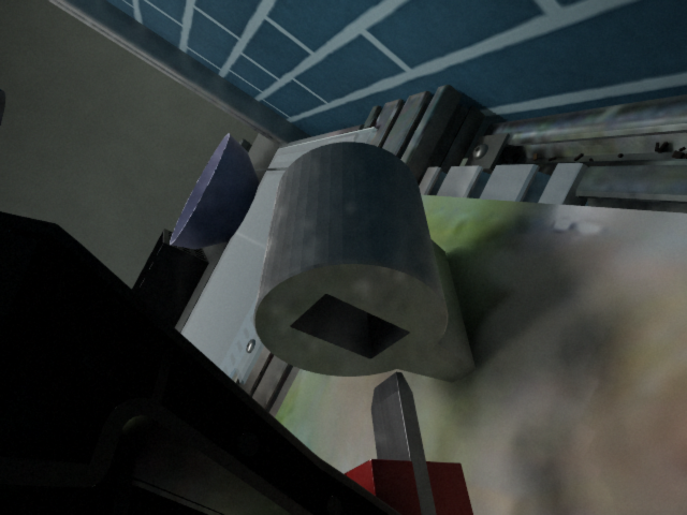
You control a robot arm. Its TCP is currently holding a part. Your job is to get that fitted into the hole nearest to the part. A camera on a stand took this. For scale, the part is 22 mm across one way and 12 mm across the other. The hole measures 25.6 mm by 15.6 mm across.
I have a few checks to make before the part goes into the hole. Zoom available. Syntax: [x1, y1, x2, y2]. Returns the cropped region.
[220, 210, 520, 510]
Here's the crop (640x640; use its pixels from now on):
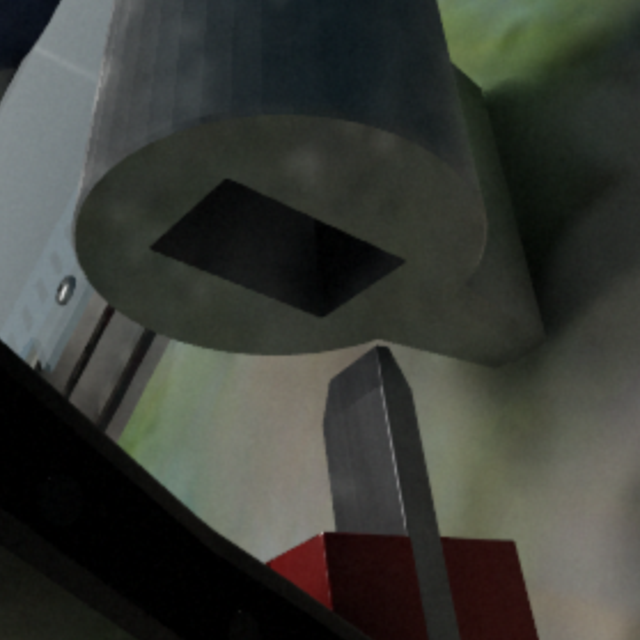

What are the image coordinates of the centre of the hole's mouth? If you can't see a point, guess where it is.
(279, 254)

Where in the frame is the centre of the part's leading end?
(358, 362)

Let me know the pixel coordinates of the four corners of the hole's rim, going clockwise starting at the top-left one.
(147, 248), (226, 177), (407, 261), (322, 318)

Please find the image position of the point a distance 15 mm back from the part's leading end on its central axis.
(381, 507)

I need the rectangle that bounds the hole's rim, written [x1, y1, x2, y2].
[147, 177, 407, 318]

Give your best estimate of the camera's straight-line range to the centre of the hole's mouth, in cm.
10.2 cm

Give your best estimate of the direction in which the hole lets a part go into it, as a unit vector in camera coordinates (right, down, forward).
[-0.01, -0.71, 0.70]

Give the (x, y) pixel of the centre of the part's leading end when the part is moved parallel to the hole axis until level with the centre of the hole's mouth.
(350, 278)

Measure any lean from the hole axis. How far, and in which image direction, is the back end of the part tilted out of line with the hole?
4° to the right

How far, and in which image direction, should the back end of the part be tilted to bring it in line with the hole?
4° to the left

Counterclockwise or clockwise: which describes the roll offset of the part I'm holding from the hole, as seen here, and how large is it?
Counterclockwise, 9°.

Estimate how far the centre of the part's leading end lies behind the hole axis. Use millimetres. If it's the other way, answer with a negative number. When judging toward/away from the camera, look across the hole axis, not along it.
5.5

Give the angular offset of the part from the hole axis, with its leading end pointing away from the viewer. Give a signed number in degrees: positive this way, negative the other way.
-6

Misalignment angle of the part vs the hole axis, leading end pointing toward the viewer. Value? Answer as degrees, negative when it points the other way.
6

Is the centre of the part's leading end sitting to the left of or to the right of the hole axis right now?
right

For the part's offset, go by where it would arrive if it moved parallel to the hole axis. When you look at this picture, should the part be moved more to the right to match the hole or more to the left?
left
